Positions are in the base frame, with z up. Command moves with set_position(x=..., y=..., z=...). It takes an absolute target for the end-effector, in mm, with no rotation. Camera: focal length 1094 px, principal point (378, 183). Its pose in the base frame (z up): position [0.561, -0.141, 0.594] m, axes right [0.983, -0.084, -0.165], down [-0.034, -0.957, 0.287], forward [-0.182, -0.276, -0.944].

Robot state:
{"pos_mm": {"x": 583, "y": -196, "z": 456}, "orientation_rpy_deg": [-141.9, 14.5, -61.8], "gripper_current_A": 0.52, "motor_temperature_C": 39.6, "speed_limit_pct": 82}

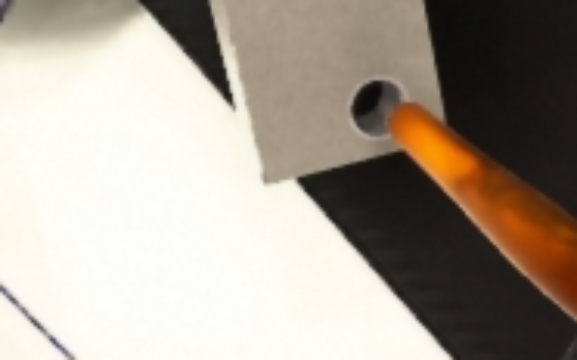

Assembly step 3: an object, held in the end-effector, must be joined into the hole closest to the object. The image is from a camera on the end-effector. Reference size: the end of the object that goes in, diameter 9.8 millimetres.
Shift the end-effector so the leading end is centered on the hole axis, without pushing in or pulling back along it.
set_position(x=582, y=-197, z=456)
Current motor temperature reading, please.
39.6 C
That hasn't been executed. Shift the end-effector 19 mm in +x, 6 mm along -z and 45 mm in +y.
set_position(x=602, y=-151, z=450)
